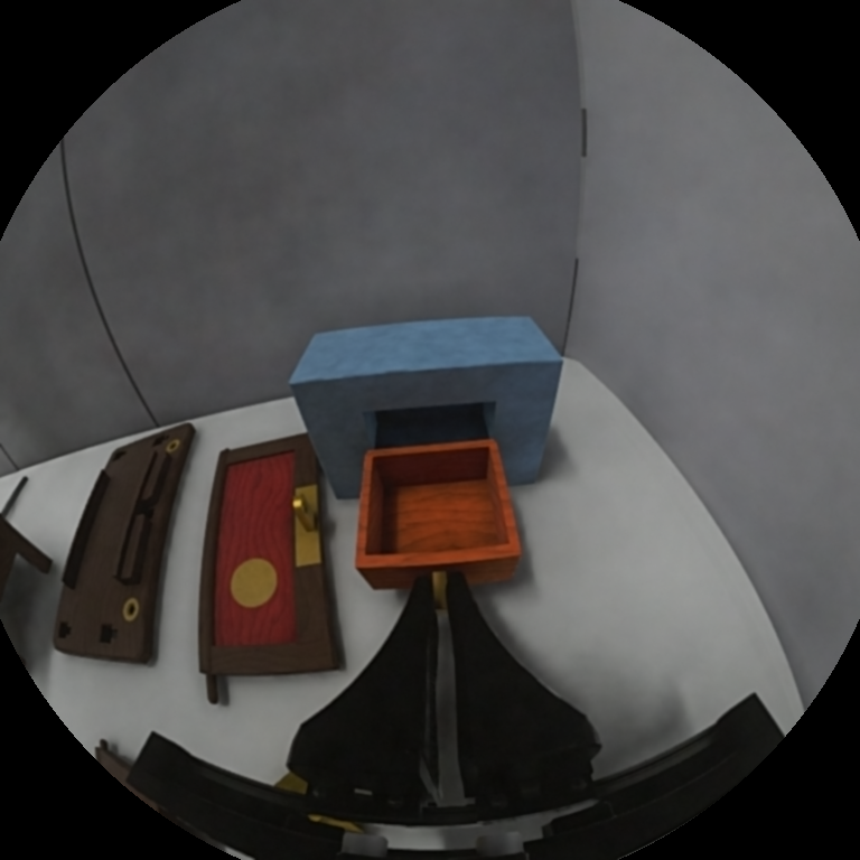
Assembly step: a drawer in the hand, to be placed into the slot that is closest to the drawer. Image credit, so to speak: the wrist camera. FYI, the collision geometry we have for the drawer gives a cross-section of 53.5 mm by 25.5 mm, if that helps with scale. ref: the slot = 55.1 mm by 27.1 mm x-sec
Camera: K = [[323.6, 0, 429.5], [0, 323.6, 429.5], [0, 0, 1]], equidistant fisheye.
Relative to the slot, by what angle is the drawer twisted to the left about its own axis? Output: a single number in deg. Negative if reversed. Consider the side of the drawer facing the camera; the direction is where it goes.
1
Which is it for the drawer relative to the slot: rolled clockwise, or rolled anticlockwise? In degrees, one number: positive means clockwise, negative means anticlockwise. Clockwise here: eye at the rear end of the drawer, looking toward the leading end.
-1
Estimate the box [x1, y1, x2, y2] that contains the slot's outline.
[361, 400, 496, 457]
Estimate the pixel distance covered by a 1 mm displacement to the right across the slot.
2.3
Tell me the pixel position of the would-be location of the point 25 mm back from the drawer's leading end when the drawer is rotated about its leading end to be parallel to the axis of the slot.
(436, 510)
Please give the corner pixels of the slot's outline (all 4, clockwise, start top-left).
(361, 411), (496, 400), (492, 447), (373, 457)
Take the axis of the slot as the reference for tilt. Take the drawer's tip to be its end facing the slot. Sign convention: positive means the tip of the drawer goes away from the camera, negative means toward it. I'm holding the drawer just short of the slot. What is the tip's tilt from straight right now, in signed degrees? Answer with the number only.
-3
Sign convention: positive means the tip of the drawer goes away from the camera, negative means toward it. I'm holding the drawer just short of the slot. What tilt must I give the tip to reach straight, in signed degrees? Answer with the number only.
3
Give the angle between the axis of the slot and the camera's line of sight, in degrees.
42
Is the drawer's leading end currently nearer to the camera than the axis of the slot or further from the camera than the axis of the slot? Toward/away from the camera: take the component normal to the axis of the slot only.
Further
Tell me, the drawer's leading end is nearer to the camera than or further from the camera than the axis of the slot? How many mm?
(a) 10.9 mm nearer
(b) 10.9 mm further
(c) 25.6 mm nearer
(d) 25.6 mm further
b
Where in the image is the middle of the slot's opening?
(431, 431)
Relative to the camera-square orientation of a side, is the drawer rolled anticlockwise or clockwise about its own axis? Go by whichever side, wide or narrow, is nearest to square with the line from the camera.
Anticlockwise
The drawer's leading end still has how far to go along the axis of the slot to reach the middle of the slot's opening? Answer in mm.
8.6 mm
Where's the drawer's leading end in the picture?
(432, 463)
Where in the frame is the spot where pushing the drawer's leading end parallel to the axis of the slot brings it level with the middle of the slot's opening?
(431, 448)
